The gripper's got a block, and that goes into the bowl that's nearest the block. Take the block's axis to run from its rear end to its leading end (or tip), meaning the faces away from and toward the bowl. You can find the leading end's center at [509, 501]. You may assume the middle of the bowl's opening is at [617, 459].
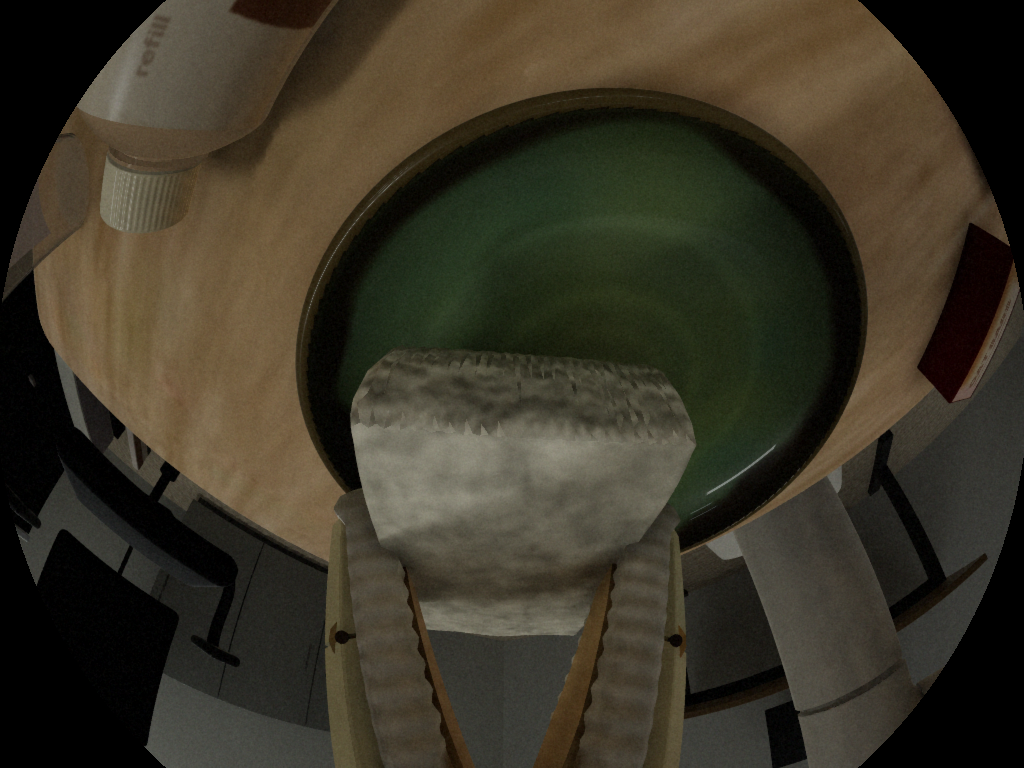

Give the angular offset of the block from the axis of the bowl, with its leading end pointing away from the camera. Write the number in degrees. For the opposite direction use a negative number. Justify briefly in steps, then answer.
Leading end at [509, 501]
30 mm back along its center line: [509, 585]
If it were straight, that would be at [508, 589]
The difference has a component of 4.2 px closer to the camera
At about 1.29 px/mm, that's 4.2 / 1.29 = 3.3 mm
Its rear end leans asin(3.3 / 30) = 6° that way, so its leading end points farther from the camera
Answer: 6
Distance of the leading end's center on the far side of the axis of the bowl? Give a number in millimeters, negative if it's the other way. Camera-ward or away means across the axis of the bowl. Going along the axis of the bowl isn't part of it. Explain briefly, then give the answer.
Leading end at [509, 501], bowl at [617, 459]
Gap along the axis ≈ 7.4 mm
Pushed straight in, it lands at [509, 482]
Its miss has a component of 9.3 px farther from the camera
Scale that way ≈ 1.83 px/mm
Offset = 9.3 / 1.83 = 5.1 mm
Answer: 5.1
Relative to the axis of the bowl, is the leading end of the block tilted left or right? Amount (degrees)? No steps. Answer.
2° left
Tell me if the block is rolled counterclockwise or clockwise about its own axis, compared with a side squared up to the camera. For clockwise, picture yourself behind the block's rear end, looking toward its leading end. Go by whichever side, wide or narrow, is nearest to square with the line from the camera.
Clockwise
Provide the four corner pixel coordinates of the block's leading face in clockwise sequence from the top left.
[391, 341], [655, 362], [570, 576], [424, 570]
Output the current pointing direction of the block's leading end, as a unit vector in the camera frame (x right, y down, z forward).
[-0.01, -0.53, 0.85]
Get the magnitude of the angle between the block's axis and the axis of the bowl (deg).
6
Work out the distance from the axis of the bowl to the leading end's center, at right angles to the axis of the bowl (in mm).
36.3
